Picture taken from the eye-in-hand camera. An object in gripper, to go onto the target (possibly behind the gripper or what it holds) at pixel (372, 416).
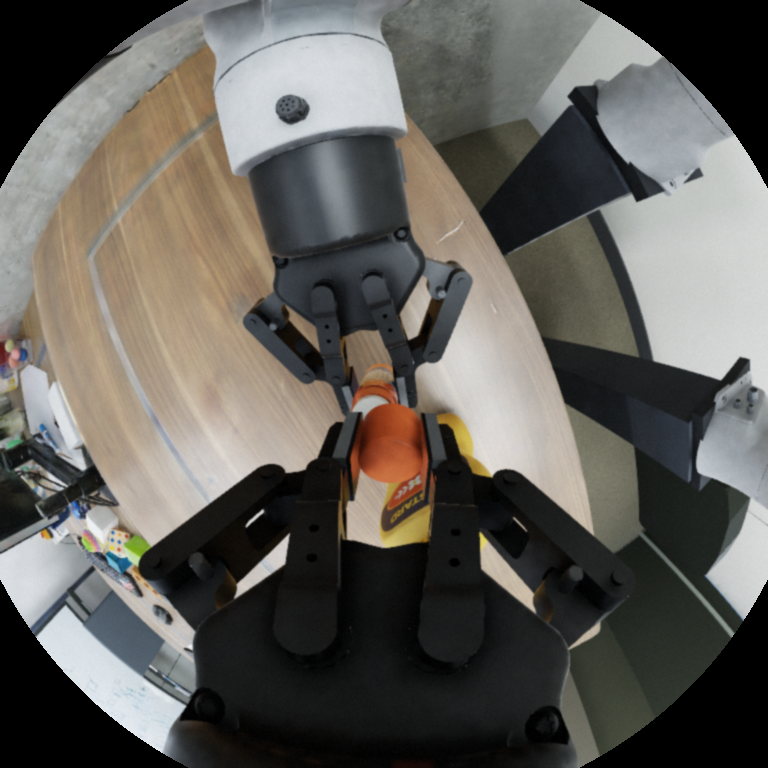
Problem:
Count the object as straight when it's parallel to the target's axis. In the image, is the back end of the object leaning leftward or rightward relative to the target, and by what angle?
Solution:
Rightward, 3°

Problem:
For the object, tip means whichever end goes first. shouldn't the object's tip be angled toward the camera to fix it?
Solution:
no

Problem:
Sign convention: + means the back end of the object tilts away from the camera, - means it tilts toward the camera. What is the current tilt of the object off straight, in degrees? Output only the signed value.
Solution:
+17

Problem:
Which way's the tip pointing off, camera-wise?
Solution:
Toward the camera.

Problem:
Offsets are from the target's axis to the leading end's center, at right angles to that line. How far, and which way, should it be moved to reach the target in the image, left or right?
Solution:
10.5 mm left

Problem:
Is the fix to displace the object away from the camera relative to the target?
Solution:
Yes
